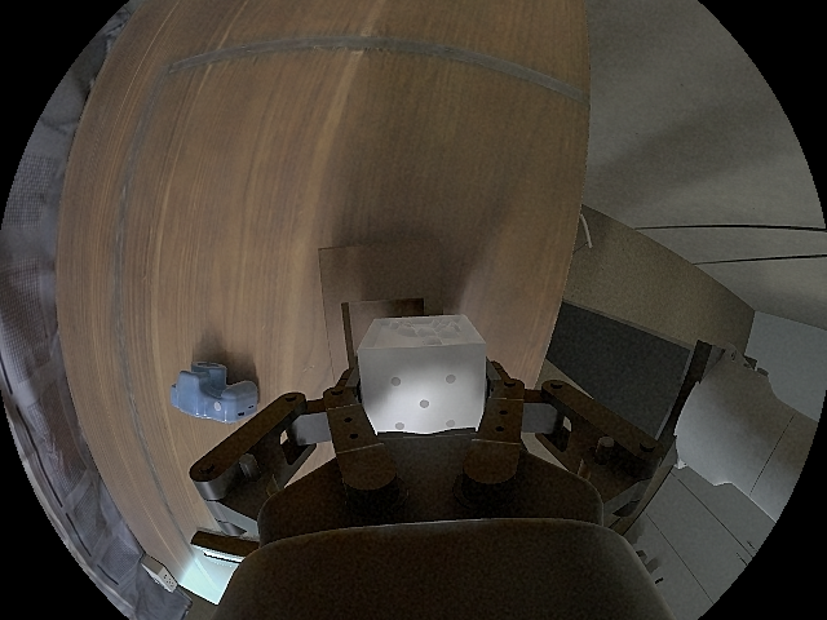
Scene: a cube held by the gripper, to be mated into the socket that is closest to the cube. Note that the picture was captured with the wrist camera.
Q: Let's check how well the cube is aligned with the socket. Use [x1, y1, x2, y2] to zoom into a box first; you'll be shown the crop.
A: [310, 250, 610, 550]
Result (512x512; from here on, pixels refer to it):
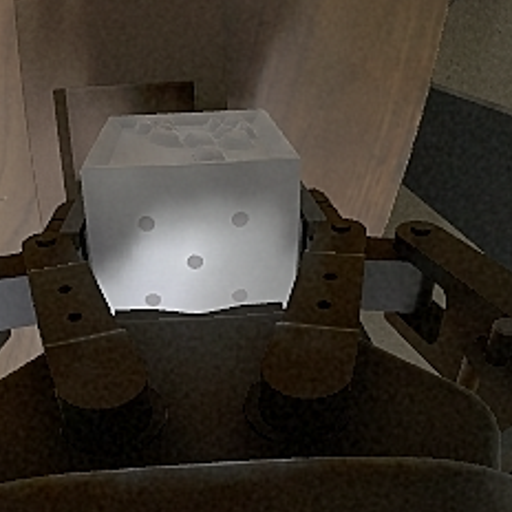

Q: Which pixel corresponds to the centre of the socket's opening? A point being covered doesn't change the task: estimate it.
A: (128, 154)

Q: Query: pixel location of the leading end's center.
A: (190, 186)

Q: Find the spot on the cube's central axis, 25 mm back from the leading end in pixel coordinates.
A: (192, 216)

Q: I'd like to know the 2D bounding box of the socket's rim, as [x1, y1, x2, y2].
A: [52, 80, 202, 220]

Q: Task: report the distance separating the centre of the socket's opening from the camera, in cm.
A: 19.2 cm

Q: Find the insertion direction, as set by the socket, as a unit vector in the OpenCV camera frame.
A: [0.00, -0.19, 0.98]

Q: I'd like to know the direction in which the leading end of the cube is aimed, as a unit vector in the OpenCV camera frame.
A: [0.00, -0.21, 0.98]

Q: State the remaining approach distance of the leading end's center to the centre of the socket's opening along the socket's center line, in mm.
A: Unclear at this size: roughly 5 to 25 mm. A closer look would help.

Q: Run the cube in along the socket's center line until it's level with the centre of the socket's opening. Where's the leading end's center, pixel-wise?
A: (188, 168)

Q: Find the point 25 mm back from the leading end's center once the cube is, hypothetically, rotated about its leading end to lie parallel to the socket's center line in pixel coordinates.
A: (192, 214)

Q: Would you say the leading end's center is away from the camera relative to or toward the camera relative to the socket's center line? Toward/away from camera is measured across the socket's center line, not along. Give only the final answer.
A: Away

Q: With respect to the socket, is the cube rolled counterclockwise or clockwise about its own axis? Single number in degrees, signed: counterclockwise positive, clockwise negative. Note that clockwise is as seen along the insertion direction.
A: -1
